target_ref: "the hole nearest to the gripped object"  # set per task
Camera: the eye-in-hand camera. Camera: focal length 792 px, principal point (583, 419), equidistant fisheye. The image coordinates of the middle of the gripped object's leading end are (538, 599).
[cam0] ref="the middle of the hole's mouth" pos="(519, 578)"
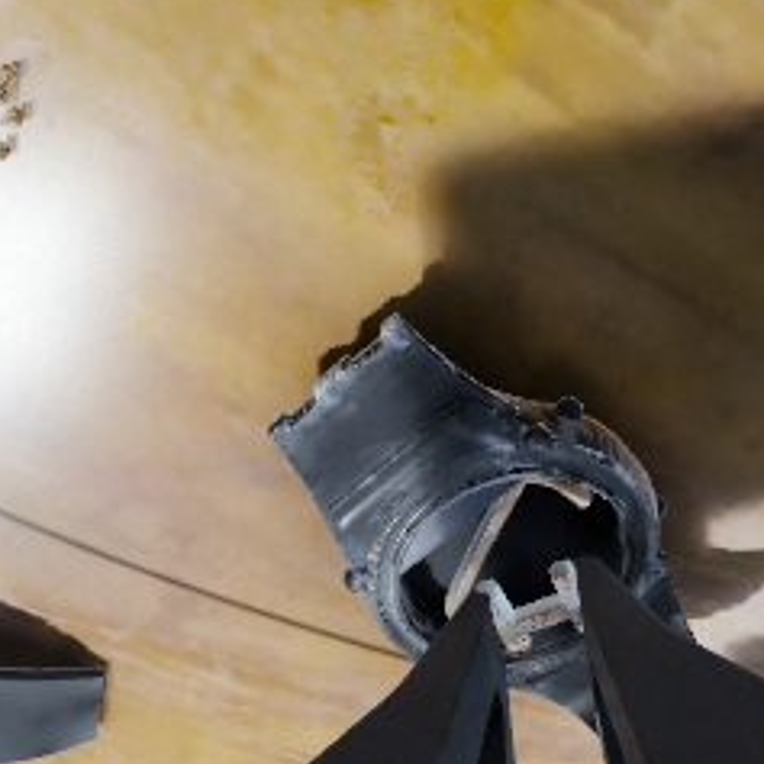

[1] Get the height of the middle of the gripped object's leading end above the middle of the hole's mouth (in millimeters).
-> 5.3
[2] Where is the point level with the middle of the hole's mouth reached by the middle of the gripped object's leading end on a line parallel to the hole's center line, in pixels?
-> (530, 576)
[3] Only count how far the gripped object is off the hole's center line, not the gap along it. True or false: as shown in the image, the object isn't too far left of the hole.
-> True
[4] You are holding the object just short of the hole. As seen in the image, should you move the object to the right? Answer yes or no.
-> No
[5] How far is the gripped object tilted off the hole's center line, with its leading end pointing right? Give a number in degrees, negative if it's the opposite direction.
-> +9
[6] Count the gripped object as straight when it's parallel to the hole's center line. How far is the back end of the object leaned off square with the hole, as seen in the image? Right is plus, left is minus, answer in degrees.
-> -9°
